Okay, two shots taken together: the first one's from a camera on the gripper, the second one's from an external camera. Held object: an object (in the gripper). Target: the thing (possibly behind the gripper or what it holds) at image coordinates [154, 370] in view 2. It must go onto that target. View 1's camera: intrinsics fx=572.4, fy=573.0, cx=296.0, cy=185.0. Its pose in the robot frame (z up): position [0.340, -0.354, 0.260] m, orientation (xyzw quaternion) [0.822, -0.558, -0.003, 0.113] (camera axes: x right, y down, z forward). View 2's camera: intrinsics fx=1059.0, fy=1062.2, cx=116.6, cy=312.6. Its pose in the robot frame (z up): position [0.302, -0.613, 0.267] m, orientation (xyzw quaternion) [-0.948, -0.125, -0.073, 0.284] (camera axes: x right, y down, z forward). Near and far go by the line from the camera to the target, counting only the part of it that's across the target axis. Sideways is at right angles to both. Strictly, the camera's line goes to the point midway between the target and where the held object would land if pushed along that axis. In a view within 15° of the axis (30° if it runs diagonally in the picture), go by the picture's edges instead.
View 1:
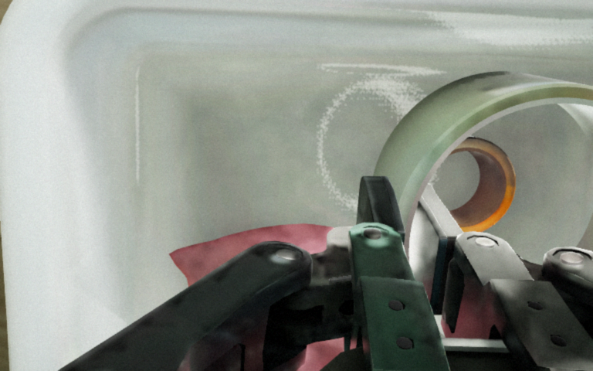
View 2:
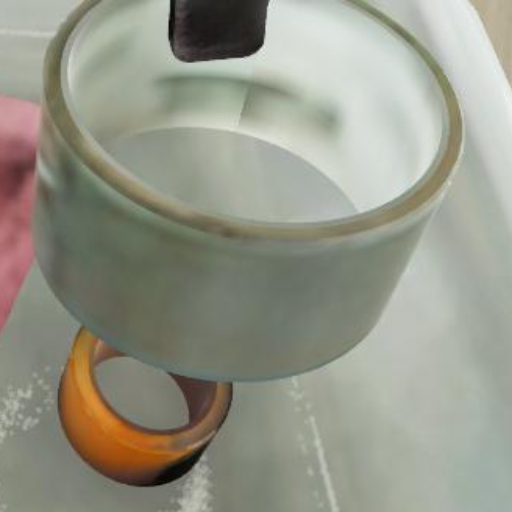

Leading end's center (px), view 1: (489,197)
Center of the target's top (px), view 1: (464,187)
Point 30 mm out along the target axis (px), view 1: (496,202)
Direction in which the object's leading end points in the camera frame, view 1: [-0.01, -0.26, 0.96]
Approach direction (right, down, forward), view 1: [-0.12, -0.19, 0.97]
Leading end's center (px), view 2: (214,235)
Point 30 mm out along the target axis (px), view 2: (183,312)
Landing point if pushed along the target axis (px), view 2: (166,334)
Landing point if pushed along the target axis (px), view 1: (441,174)
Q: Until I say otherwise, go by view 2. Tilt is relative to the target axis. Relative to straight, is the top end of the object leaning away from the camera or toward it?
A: It leans 3 degrees away from the camera.
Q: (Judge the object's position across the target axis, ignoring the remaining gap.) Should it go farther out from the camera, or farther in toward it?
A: Farther in toward the camera, 12.1 mm.
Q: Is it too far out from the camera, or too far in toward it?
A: Too far out from the camera, 12.1 mm.
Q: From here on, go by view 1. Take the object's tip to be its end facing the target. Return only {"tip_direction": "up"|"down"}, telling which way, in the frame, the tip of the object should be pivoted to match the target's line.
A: {"tip_direction": "down"}
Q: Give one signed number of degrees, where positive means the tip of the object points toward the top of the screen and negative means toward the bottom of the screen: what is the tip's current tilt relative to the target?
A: 7
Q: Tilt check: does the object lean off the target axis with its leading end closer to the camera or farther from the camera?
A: Farther
